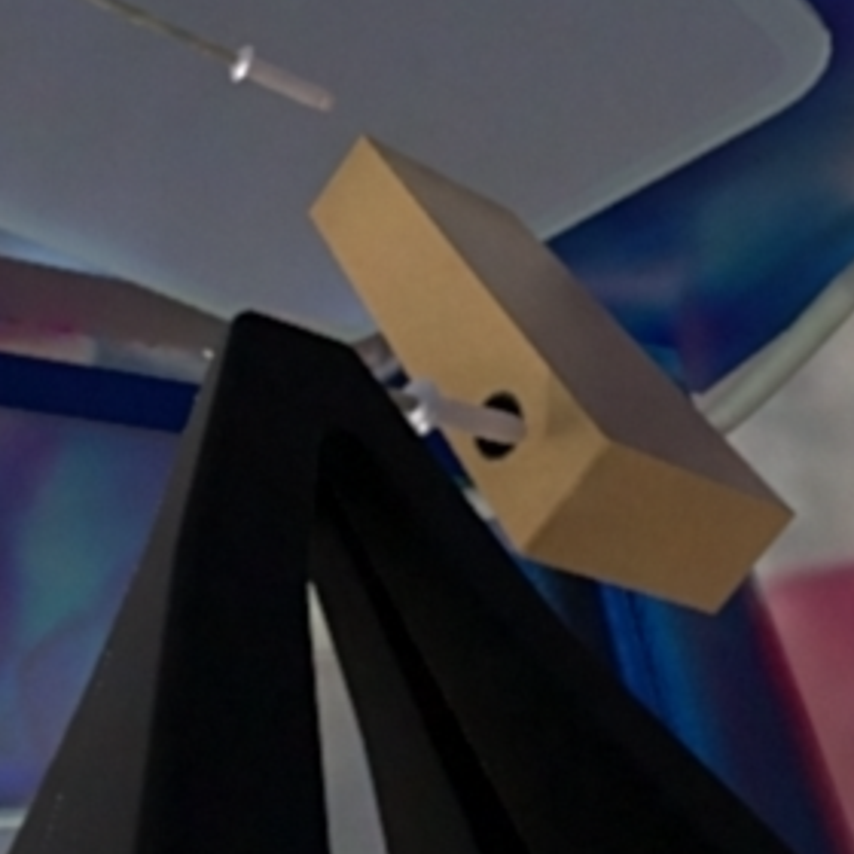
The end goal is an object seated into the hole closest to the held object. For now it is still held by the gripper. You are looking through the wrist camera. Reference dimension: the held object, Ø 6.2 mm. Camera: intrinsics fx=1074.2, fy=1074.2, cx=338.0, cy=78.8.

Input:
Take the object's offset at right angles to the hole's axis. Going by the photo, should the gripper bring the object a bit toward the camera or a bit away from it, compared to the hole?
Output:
A bit away from the camera, 7.4 mm.
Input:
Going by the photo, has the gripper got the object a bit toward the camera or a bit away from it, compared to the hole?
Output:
A bit toward the camera, 7.4 mm.
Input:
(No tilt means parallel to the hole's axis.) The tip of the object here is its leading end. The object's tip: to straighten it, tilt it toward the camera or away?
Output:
Toward, by 4°.
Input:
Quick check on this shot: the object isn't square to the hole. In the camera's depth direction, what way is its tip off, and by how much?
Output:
Away from the camera, 4°
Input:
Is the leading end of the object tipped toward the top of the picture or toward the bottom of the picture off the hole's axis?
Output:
up
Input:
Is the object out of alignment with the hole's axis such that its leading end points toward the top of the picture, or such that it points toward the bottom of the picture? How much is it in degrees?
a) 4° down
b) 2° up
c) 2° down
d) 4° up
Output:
d
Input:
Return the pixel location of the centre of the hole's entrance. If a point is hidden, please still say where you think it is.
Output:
[497, 425]
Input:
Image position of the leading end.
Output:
[521, 431]
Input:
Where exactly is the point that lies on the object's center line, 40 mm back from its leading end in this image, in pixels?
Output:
[260, 365]
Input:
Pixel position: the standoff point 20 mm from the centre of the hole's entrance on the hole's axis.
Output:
[380, 381]
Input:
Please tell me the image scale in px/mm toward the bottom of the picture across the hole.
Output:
8.1
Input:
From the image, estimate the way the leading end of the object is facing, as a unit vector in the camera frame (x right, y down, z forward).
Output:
[0.74, 0.35, 0.57]
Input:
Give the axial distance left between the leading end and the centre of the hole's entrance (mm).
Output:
3.2 mm
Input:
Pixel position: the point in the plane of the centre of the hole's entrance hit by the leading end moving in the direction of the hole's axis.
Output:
[539, 438]
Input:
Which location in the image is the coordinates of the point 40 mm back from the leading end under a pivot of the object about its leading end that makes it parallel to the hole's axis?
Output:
[254, 330]
